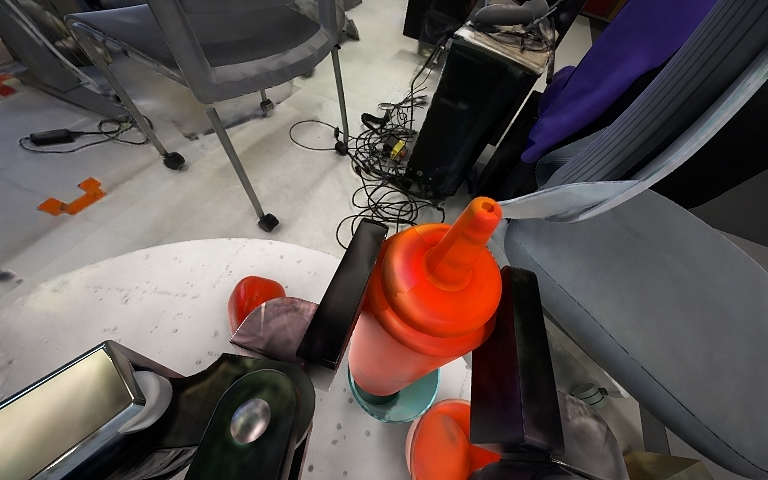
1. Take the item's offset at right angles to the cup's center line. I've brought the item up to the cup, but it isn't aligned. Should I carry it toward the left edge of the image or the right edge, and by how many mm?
The right edge, 7 mm
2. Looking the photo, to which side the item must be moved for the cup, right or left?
Right
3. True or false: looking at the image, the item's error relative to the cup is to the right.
False
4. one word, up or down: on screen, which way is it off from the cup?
up
